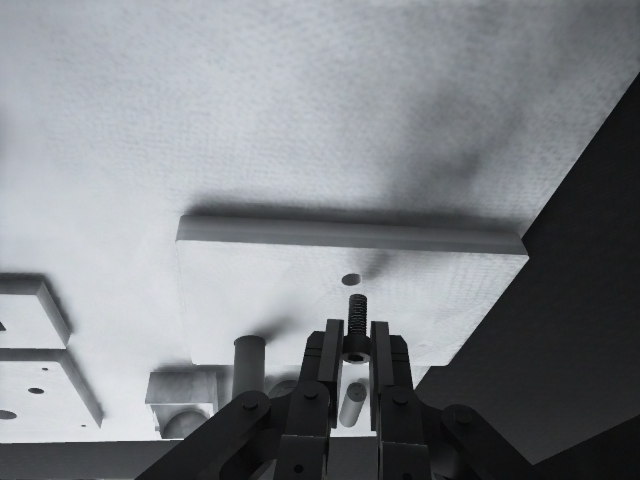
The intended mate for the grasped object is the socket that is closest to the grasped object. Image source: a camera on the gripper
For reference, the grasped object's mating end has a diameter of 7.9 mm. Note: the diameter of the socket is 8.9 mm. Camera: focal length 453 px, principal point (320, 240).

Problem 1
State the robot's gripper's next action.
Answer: Swing the grasped object's back end 9° to the right and 3° nearer to the camera, pivoting on its leading end. Move the grasped object 1.6 mm to the left and 2.5 mm nearer to the camera. Then guide it straight in.
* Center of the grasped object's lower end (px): (358, 297)
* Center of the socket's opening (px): (351, 279)
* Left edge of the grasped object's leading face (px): (348, 297)
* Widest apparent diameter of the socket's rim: 20 px
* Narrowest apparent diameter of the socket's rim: 12 px
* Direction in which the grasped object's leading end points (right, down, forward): [0.08, -0.79, 0.60]
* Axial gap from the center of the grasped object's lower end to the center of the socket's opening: 8.2 mm
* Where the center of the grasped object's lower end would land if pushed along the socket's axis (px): (355, 282)
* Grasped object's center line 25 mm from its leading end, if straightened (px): (365, 349)
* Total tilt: 9°
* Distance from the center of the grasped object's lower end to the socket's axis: 3.0 mm
